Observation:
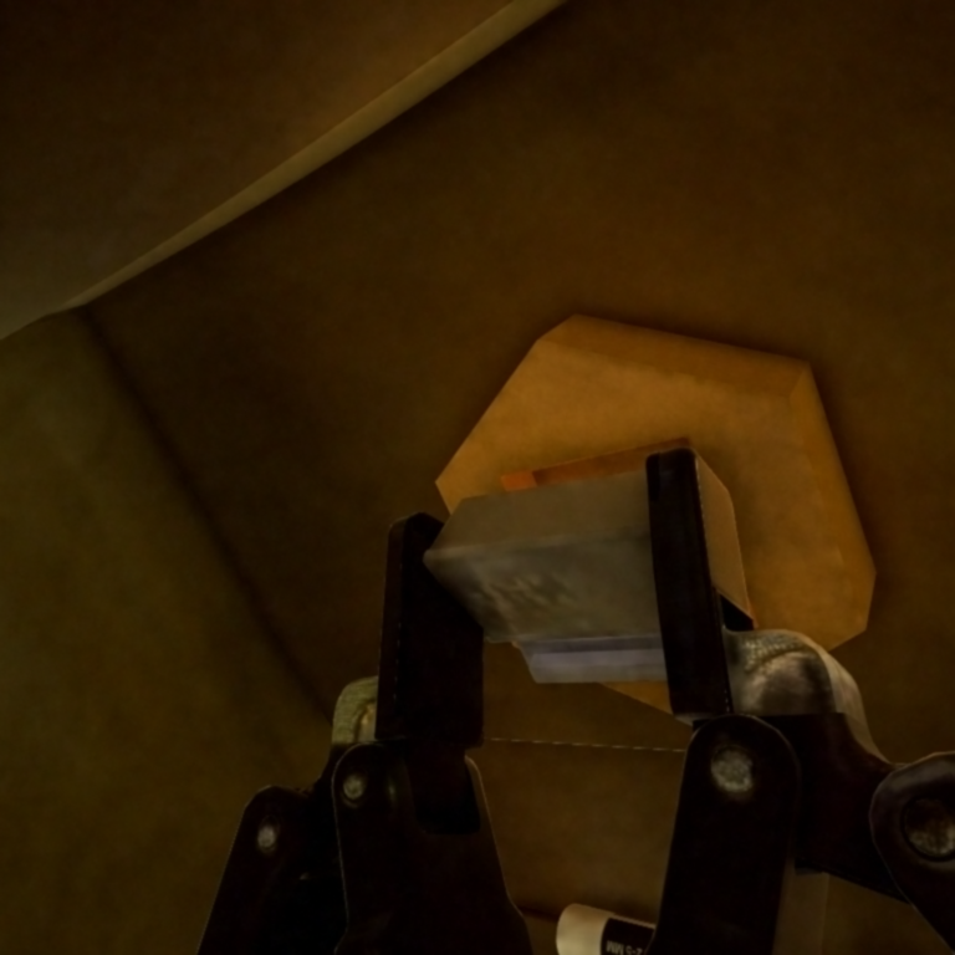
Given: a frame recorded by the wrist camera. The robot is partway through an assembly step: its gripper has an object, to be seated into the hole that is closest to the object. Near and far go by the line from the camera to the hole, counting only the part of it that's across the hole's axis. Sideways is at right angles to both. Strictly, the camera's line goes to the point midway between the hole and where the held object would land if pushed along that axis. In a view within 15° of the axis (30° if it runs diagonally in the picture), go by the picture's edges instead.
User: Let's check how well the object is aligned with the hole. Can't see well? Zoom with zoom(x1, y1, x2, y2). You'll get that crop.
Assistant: zoom(280, 350, 780, 850)
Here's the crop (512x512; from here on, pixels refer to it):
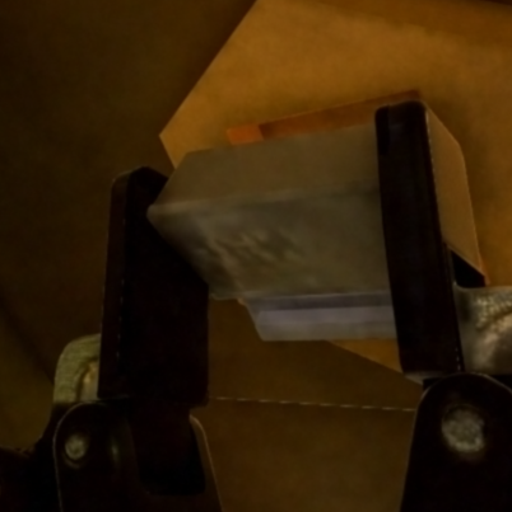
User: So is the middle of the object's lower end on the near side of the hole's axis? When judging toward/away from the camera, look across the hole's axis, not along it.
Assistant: yes
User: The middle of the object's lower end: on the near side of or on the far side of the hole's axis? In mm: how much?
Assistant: 5.4 mm to the near side
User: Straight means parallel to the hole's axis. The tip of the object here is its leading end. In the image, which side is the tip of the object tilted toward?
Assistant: Left
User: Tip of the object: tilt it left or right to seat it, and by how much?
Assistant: Right by 11°
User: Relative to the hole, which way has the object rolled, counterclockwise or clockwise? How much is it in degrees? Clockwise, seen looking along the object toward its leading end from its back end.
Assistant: 6° clockwise
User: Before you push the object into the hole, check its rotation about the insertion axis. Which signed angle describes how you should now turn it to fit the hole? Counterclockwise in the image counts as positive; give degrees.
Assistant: +6°
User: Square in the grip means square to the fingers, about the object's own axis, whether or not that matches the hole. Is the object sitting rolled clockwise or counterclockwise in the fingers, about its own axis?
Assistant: clockwise
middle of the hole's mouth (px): [351, 203]
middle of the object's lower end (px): [327, 228]
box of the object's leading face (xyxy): [184, 113, 473, 315]
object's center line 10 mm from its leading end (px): [315, 264]
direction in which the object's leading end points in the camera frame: [0.33, -0.53, 0.78]
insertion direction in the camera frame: [0.50, -0.44, 0.75]
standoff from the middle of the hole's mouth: 16.8 mm
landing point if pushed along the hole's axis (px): [358, 183]
